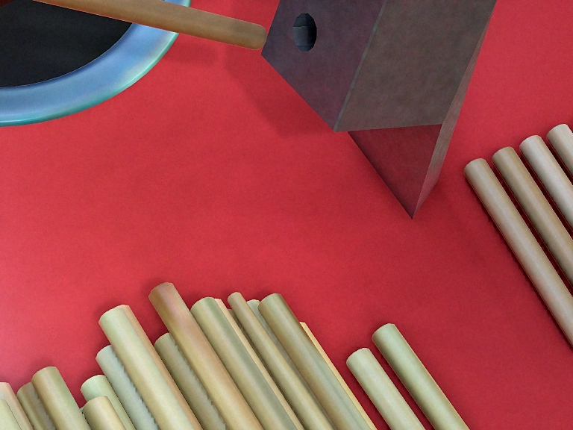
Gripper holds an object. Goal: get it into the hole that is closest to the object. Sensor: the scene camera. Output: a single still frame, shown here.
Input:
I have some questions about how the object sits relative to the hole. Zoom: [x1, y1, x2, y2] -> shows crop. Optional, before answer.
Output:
[130, 0, 330, 200]
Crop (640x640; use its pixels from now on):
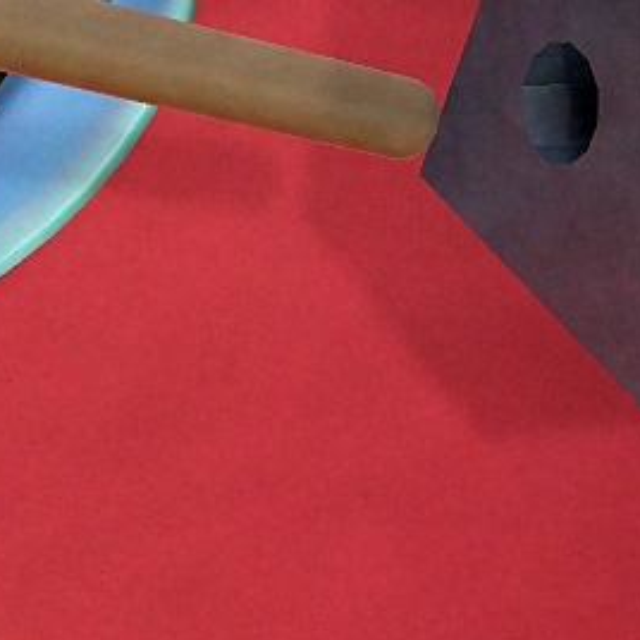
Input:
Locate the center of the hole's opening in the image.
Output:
(560, 103)
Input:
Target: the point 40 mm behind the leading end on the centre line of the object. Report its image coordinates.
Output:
(104, 48)
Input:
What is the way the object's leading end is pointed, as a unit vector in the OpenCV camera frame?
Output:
[0.55, 0.04, 0.83]
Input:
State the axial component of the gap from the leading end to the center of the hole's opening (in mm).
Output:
9 mm
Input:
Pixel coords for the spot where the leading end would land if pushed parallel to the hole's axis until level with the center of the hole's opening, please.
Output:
(493, 117)
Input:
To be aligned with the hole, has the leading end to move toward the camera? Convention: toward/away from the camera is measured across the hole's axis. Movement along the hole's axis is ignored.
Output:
Yes
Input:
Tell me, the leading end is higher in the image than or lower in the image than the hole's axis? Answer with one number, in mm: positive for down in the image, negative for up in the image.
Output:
1
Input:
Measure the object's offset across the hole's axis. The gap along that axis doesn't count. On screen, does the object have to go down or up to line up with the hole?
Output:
Up
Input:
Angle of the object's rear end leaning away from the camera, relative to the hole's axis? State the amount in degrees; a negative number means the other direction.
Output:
-19
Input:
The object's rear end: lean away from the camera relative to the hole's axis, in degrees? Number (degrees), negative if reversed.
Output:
-19
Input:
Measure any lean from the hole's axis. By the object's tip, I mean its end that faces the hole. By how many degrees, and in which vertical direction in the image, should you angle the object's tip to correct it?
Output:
9° up
